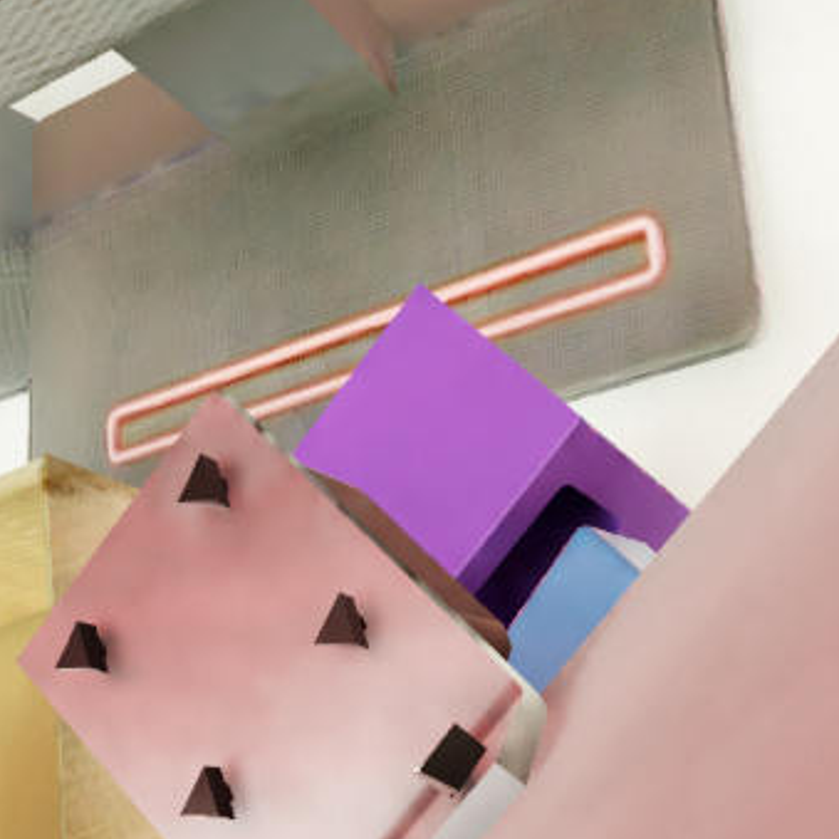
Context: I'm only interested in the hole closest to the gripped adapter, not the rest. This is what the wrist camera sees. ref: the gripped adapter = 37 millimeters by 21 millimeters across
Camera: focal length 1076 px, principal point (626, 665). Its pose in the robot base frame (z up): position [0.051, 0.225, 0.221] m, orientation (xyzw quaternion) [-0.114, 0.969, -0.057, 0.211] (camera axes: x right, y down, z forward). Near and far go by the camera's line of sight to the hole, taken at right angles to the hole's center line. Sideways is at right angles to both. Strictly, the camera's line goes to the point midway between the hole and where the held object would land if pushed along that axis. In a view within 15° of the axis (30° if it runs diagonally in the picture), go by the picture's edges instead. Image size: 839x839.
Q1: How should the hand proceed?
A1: Turn the gripped adapter 8 degrees clockwise, as seen from its tail end. Then push it straight in.

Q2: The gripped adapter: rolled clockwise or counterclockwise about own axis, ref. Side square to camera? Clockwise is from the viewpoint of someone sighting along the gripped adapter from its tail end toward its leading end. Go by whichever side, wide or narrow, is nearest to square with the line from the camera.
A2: Counterclockwise

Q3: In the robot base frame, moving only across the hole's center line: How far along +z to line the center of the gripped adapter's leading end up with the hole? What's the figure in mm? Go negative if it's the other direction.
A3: 0.2

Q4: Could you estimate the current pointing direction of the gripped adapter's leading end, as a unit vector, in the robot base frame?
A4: [0.88, -0.47, 0.00]

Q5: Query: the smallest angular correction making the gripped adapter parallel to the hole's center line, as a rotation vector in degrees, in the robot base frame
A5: [0, 0, 0]

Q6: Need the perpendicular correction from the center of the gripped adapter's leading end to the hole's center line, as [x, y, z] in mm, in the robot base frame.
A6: [-0.1, -0.3, 0.2]
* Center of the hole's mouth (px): (523, 594)
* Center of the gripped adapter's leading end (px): (544, 617)
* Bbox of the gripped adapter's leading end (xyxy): [450, 519, 634, 701]
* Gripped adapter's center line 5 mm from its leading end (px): (564, 636)
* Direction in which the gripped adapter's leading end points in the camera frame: [-0.67, -0.63, 0.40]
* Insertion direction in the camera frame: [-0.67, -0.63, 0.40]
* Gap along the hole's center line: 5.8 mm
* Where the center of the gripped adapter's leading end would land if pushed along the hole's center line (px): (522, 596)
